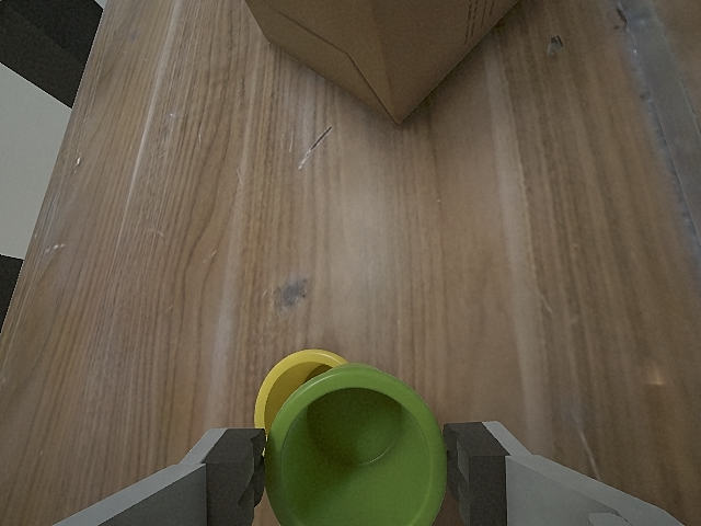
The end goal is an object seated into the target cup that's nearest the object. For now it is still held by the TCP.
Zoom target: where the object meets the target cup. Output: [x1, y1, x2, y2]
[200, 196, 530, 526]
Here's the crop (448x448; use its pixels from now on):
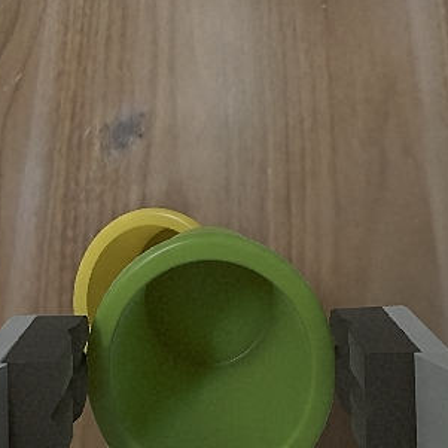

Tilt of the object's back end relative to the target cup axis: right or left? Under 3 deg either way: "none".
right

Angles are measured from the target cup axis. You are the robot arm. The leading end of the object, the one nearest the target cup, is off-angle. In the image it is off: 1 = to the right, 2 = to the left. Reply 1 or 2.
2

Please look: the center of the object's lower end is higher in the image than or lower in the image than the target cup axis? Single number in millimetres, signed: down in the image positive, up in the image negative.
-3.6

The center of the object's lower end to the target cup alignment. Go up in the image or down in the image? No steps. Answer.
down

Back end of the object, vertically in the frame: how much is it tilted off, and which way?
9°, down
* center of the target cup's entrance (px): [148, 299]
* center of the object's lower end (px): [209, 294]
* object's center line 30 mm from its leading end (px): [210, 350]
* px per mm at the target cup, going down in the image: 3.5
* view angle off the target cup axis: 25 deg
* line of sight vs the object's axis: 21 deg
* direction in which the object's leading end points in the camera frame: [0.01, 0.11, 0.99]
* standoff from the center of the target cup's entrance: 5.9 mm
